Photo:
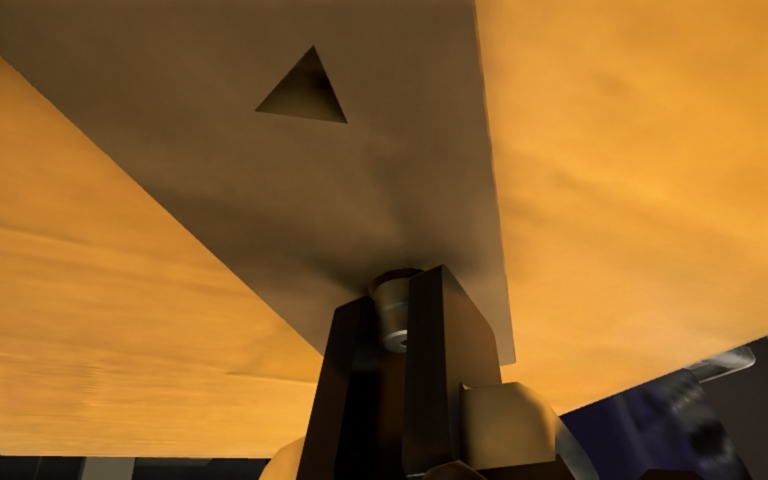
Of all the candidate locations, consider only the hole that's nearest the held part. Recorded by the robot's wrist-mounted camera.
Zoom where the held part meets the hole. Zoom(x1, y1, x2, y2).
zoom(330, 200, 510, 380)
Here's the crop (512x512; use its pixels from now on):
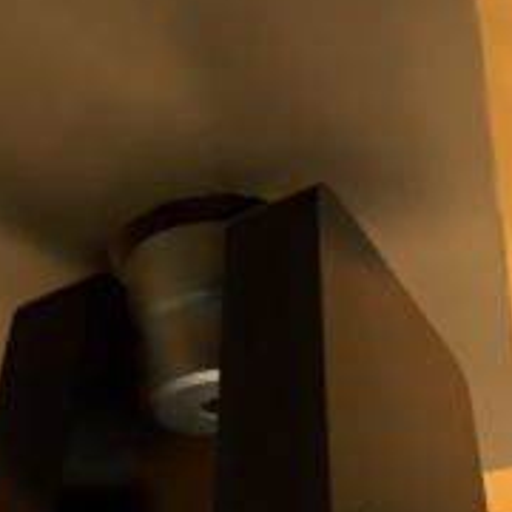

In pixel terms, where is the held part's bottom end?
(201, 259)

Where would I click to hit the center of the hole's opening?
(203, 245)

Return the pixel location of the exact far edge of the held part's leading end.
(207, 295)

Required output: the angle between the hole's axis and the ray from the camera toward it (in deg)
60

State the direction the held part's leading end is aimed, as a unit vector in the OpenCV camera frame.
[-0.09, -0.80, 0.59]

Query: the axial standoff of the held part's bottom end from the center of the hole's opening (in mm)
3.9

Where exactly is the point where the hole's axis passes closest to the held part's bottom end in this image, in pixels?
(210, 292)

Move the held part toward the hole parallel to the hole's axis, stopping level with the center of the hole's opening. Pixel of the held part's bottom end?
(194, 210)

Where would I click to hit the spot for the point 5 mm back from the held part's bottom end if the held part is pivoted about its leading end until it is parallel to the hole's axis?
(211, 324)

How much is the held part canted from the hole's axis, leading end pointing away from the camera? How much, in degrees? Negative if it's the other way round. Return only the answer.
1

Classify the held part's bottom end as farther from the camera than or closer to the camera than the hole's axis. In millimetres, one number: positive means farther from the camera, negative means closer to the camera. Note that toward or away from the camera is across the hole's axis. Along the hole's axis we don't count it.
-5.0
